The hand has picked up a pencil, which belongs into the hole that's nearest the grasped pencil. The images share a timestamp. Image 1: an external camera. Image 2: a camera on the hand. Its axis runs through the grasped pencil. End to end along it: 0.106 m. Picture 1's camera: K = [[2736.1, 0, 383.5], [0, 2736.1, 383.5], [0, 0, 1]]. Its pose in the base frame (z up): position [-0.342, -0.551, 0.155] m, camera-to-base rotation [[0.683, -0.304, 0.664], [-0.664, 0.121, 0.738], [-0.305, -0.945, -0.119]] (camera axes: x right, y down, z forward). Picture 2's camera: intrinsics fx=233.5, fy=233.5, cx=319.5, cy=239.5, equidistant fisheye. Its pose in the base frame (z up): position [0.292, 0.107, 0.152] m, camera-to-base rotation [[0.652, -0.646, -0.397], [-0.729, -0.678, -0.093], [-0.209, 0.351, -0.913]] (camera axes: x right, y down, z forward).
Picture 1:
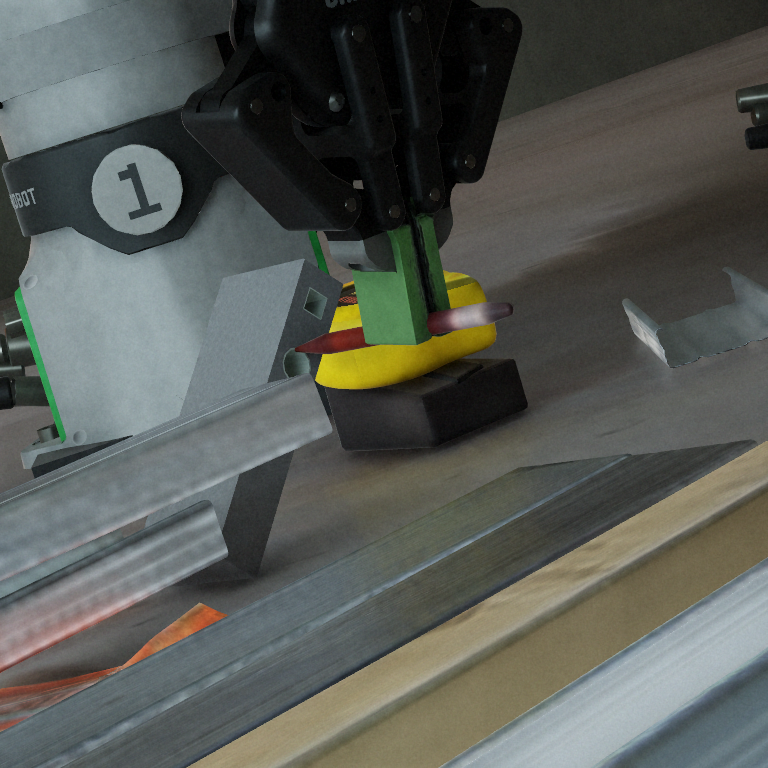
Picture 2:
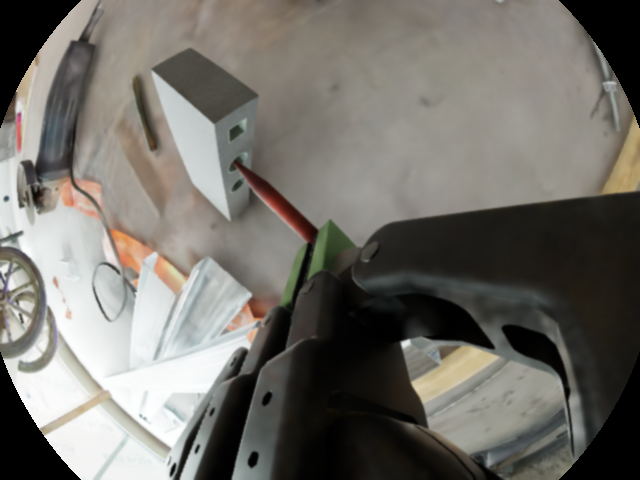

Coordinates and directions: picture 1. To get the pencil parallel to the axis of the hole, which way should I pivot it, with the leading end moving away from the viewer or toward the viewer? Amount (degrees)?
toward, 1 degree
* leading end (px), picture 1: [295, 350]
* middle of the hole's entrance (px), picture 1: [296, 365]
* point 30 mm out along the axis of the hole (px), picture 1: [355, 354]
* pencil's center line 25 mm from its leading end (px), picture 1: [343, 340]
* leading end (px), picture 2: [233, 160]
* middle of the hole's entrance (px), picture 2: [237, 162]
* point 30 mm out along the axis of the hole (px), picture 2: [285, 206]
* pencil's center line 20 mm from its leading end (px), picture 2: [265, 191]
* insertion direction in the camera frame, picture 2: [-0.73, -0.68, -0.09]
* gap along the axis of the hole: 0 mm
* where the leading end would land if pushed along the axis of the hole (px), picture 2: [233, 160]
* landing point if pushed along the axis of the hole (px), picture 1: [295, 350]
